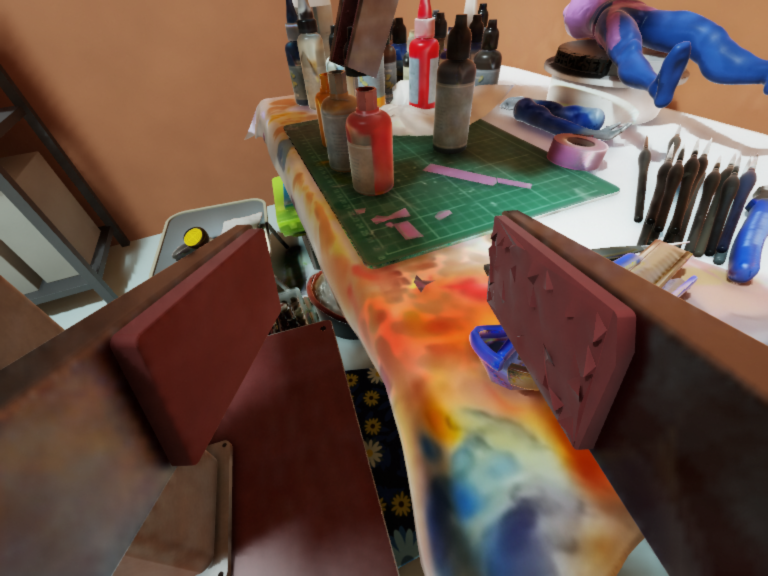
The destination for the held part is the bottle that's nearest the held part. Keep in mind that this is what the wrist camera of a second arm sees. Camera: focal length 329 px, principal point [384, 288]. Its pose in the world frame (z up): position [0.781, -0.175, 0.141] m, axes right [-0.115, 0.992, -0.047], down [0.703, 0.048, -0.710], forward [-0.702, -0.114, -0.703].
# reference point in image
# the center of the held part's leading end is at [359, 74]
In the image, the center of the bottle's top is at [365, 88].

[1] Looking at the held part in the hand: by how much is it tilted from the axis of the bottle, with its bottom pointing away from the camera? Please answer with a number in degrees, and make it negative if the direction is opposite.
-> -2

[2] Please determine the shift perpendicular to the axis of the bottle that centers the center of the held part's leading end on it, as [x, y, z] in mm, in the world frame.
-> [6.0, 5.1, 0.0]

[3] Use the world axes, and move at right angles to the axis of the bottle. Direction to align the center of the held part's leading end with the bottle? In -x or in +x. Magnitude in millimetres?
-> Hard to tell from this view: somewhere between 4 mm +x and 14 mm +x. I'd look again from closer, or from another side.

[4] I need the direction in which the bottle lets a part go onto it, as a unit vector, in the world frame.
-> [0.00, 0.00, -1.00]

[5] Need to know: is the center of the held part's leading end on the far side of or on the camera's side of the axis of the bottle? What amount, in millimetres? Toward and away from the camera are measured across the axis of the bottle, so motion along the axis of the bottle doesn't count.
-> Can't tell exactly from this view: somewhere between 3 mm to the far side and 14 mm to the far side. A closer look or another angle would help.

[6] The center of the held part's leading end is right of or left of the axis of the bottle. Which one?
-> left

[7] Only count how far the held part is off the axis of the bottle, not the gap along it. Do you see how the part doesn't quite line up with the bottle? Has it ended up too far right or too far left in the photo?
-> It's ended up too far left.

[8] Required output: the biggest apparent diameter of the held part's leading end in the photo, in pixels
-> 27 px

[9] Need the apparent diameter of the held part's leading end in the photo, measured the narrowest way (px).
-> 6 px

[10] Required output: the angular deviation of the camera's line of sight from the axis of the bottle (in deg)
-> 77 deg

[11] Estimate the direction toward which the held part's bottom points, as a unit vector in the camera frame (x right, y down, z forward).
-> [0.05, 0.73, 0.68]

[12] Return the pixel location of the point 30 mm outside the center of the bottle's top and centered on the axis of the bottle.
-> [361, 35]

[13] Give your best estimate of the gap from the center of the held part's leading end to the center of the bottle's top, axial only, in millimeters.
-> 8 mm

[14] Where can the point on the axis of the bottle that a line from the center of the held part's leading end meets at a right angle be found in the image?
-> [365, 76]

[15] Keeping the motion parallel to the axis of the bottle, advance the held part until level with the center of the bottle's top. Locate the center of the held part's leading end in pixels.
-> [360, 86]
